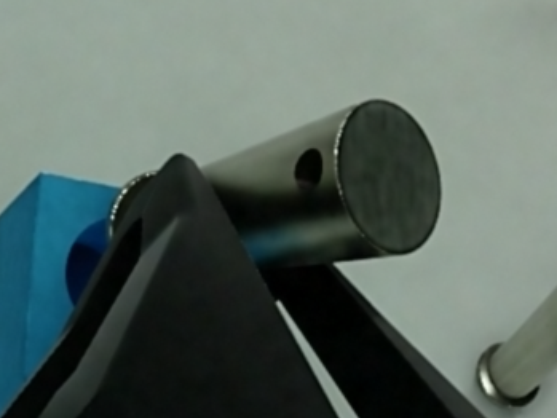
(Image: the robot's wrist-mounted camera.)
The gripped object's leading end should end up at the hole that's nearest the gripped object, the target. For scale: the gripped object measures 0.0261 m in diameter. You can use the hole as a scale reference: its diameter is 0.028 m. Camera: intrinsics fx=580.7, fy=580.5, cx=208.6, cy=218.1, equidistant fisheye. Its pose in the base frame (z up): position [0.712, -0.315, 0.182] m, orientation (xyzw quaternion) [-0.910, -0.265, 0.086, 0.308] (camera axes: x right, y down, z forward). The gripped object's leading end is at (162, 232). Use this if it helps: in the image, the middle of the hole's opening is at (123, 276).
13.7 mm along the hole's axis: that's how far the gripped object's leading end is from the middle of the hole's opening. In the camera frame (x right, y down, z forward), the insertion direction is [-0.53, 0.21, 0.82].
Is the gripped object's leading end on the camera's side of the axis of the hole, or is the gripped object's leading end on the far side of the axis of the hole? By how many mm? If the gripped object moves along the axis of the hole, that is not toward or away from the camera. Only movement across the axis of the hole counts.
Far side, 5.6 mm
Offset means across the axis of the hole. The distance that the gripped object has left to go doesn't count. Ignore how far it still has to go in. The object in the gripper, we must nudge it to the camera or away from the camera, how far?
To the camera, 5.6 mm.
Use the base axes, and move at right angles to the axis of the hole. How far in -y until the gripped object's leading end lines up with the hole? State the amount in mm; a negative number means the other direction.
+7.8
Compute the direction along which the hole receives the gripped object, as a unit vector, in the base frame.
[-0.62, 0.00, -0.78]
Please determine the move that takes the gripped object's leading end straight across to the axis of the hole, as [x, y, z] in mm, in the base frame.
[2.3, -7.8, -1.9]
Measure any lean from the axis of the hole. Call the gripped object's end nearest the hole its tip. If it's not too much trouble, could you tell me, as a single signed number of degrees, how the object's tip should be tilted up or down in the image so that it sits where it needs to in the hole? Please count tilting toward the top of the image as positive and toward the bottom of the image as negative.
-4°
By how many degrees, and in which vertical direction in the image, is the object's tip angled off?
4° up
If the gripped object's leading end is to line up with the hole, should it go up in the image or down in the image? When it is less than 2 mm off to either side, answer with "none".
Down
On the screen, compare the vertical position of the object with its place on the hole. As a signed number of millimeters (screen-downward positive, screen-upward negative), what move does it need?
+6.2 mm
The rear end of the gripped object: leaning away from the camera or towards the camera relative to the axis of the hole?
Towards
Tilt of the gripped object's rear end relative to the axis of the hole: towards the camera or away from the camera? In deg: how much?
Towards, 4 deg
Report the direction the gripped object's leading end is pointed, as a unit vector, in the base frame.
[-0.64, 0.09, -0.76]
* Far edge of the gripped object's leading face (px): (212, 215)
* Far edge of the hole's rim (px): (173, 258)
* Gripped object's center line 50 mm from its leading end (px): (318, 194)
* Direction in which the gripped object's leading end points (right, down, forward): [-0.50, 0.13, 0.85]
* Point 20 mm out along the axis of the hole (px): (164, 264)
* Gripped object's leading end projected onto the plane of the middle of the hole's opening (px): (135, 243)
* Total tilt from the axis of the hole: 5 deg
